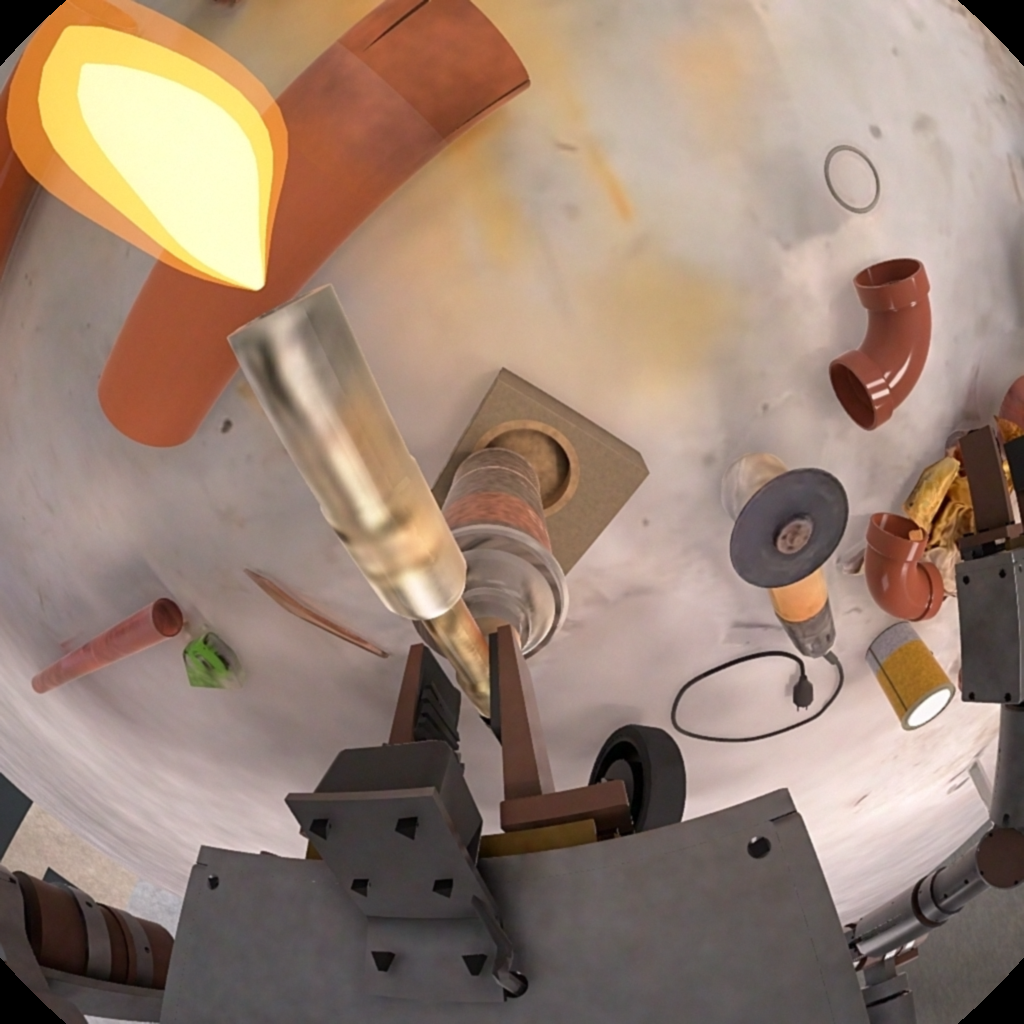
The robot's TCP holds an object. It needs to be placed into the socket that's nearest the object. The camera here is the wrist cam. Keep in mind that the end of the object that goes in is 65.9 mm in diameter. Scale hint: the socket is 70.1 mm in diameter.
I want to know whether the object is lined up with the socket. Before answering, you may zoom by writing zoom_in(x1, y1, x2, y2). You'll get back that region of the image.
zoom_in(250, 380, 780, 910)
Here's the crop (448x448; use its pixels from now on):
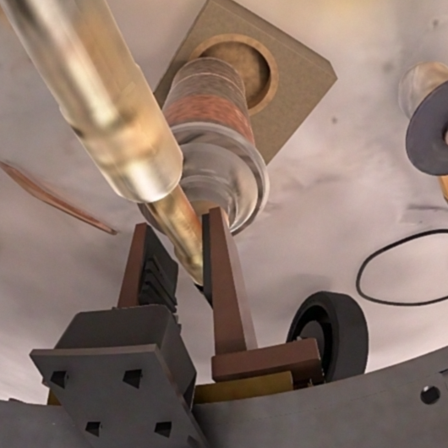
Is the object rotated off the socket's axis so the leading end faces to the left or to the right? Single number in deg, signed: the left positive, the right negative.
+2
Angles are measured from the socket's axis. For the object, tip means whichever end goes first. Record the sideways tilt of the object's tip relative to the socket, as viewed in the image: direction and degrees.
Left, 2°
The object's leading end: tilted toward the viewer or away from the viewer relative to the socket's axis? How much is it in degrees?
away, 10°
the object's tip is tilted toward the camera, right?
no
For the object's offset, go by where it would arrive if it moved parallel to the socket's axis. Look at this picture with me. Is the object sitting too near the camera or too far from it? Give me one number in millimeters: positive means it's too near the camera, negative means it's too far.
-15 mm
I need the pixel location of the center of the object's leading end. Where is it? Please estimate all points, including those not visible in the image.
(207, 93)
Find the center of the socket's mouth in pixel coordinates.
(231, 78)
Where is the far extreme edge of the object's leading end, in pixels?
(203, 127)
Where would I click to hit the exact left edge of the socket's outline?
(192, 72)
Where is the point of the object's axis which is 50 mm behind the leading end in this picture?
(205, 111)
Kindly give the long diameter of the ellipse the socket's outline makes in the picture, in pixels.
79 px
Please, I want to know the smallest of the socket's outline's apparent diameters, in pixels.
71 px
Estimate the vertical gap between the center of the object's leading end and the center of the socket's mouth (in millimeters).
6 mm
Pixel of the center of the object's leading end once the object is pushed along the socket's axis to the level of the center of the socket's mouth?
(208, 90)
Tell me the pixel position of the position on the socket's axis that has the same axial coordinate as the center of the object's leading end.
(231, 81)
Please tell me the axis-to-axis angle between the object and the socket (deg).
10°
